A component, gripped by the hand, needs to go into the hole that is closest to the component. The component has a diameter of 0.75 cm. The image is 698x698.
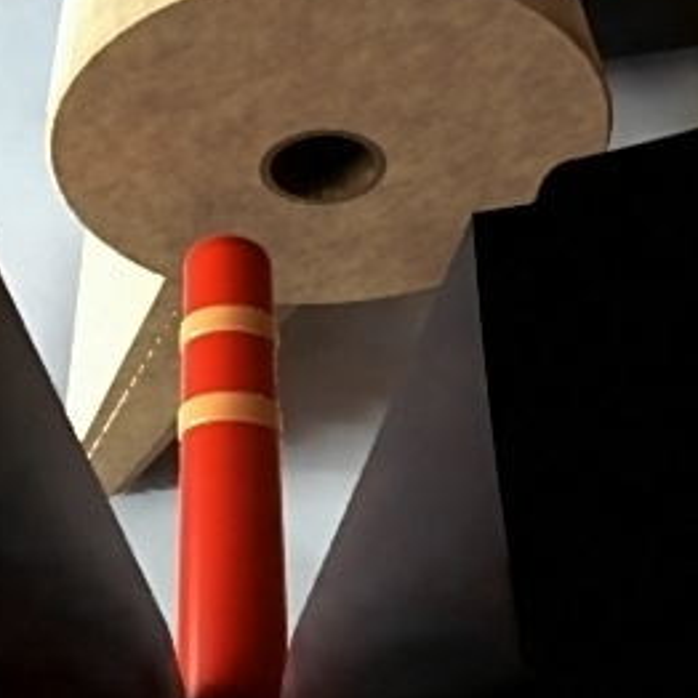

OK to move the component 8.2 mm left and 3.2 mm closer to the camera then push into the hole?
No. That move goes the wrong way. Move the component 8.2 mm right and 3.2 mm closer to the camera. Then slide it straight in.
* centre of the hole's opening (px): (322, 168)
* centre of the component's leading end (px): (228, 251)
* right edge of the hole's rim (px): (377, 167)
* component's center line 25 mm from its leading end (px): (232, 579)
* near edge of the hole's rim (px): (323, 135)
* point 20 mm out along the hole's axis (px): (342, 398)
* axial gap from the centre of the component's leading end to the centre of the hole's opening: 5.7 mm
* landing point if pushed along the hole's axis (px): (227, 194)
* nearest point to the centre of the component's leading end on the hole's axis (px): (327, 226)
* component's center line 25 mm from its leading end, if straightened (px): (230, 578)
